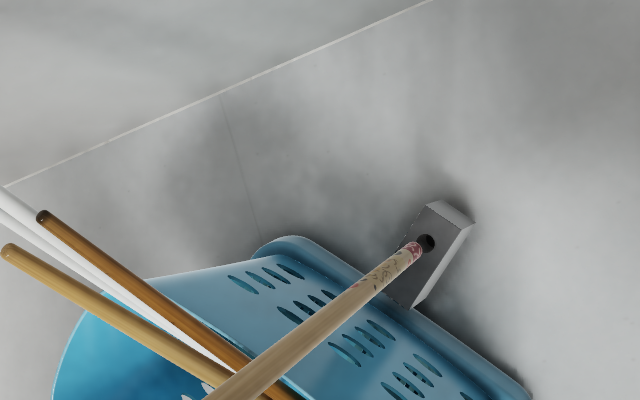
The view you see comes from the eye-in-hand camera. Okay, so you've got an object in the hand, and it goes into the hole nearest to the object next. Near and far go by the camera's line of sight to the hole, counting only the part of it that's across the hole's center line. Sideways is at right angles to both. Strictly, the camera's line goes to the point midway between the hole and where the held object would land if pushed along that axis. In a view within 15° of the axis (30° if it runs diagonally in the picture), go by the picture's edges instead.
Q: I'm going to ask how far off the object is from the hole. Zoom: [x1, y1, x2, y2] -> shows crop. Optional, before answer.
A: [360, 190, 460, 290]
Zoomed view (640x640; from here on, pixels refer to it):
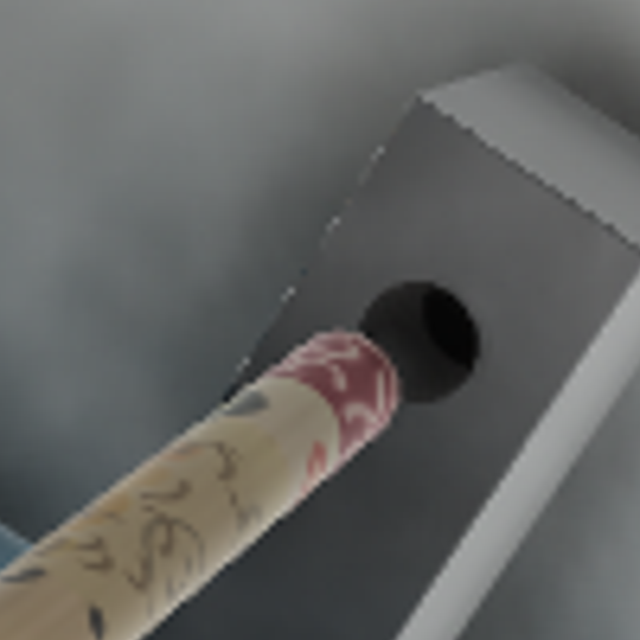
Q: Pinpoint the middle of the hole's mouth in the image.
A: (418, 342)
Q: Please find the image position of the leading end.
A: (347, 383)
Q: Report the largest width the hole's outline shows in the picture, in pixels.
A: 124 px
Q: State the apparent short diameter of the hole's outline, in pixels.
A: 116 px
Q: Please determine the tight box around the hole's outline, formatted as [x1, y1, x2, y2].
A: [358, 281, 478, 403]
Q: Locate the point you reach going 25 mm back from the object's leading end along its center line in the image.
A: (240, 469)
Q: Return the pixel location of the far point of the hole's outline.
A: (365, 368)
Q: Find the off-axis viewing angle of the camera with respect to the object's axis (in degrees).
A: 19°
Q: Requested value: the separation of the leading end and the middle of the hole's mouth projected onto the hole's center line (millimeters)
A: 22.9 mm
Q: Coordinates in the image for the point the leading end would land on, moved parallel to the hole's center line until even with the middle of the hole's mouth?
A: (443, 335)
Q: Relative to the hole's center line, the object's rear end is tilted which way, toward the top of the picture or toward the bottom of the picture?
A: down
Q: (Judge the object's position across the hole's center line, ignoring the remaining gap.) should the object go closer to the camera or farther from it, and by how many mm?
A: farther from the camera, 1.9 mm
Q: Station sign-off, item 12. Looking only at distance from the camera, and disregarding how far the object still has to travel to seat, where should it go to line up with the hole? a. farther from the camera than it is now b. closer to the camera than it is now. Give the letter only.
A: a
